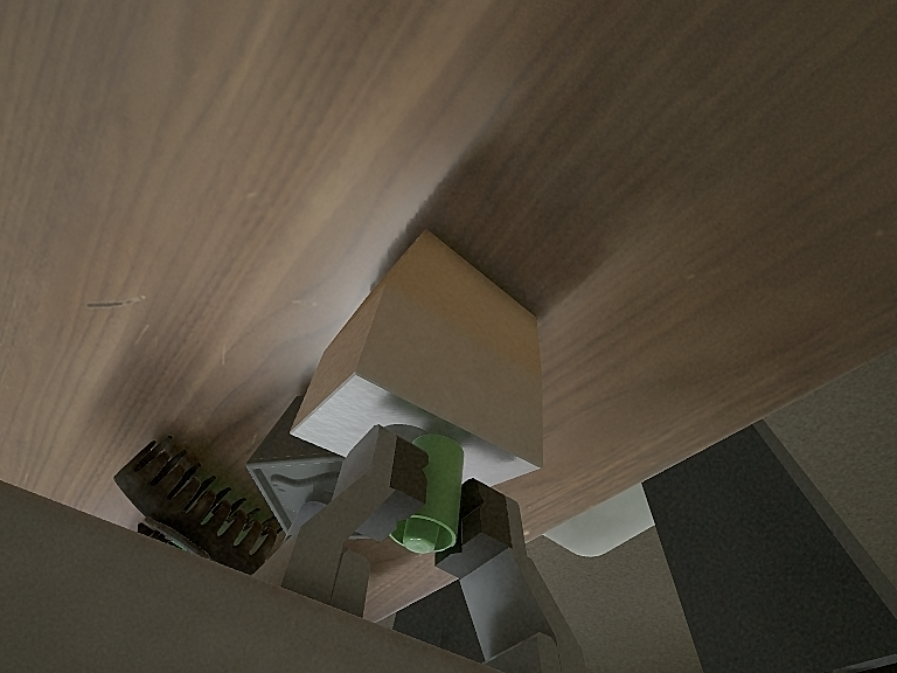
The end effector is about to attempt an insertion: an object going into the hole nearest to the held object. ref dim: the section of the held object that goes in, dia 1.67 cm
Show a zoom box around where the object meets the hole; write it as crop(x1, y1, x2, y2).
crop(310, 360, 550, 600)
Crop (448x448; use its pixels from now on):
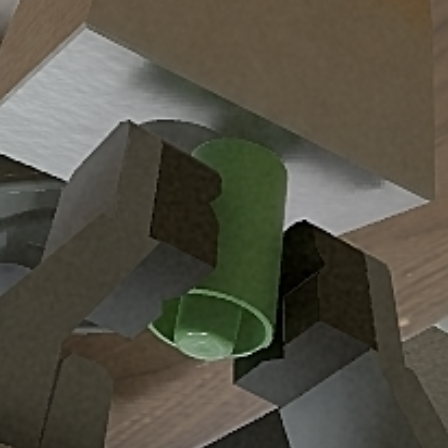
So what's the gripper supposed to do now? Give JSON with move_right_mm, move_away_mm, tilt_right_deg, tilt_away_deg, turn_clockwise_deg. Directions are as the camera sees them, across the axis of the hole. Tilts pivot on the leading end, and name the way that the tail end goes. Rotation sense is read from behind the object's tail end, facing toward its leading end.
{"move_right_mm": -9.2, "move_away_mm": 6.8, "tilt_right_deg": 2, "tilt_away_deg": 10, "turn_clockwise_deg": 0}
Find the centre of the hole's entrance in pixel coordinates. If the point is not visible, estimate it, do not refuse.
(182, 148)
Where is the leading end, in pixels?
(238, 170)
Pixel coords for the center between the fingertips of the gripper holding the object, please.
(230, 209)
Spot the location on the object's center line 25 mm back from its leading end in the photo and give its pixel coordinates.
(205, 331)
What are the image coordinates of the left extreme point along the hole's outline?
(127, 138)
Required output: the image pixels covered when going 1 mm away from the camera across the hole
2.8
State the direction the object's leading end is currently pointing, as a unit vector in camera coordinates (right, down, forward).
[0.14, -0.61, 0.78]
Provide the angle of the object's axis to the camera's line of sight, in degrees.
54°
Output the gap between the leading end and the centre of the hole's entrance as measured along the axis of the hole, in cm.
0.53 cm
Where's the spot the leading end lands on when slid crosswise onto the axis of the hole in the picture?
(176, 178)
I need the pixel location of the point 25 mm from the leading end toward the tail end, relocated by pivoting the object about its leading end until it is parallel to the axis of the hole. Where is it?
(209, 345)
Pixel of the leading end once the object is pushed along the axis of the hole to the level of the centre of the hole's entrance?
(243, 139)
